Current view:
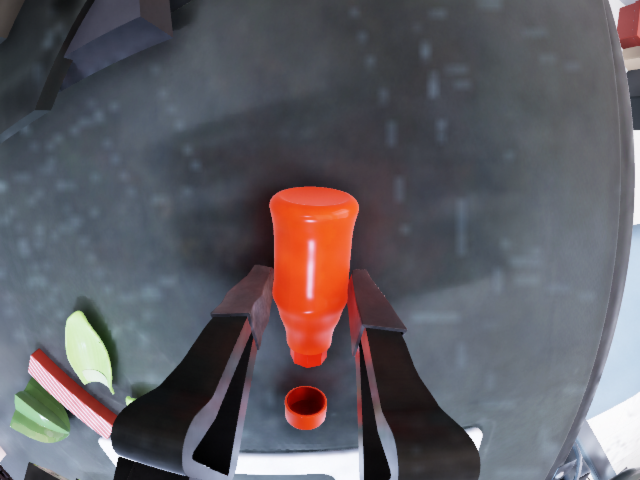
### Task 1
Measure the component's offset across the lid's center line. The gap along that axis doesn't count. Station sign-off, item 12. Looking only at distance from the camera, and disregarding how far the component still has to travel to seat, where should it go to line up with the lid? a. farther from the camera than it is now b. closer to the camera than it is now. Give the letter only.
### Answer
b
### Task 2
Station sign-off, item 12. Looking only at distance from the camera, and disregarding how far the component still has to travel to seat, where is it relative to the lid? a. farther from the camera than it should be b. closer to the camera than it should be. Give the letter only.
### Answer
a
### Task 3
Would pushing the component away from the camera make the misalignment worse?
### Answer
Yes
